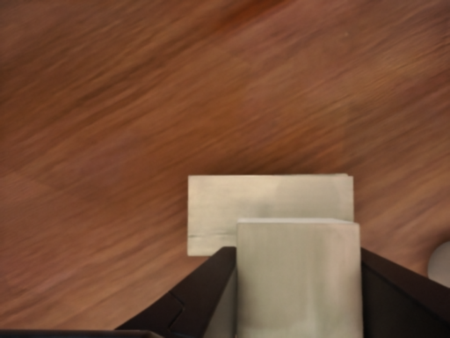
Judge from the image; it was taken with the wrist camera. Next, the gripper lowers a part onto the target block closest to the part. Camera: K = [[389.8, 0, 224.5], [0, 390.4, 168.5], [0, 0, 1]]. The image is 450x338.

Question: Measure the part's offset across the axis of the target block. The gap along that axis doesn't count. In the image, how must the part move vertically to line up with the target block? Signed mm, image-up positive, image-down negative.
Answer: +14.1 mm

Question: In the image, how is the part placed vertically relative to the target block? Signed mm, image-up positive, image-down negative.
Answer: -14.1 mm

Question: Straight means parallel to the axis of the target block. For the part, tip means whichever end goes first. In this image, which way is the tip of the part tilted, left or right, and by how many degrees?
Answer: Right, 3 degrees

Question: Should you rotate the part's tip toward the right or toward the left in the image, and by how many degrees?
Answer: Toward the left, 3°

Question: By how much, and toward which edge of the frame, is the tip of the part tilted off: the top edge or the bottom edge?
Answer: 2° toward the bottom edge

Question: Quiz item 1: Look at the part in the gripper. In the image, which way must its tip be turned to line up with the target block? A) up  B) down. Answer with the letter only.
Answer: A

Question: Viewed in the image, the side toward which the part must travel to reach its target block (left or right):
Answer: Left
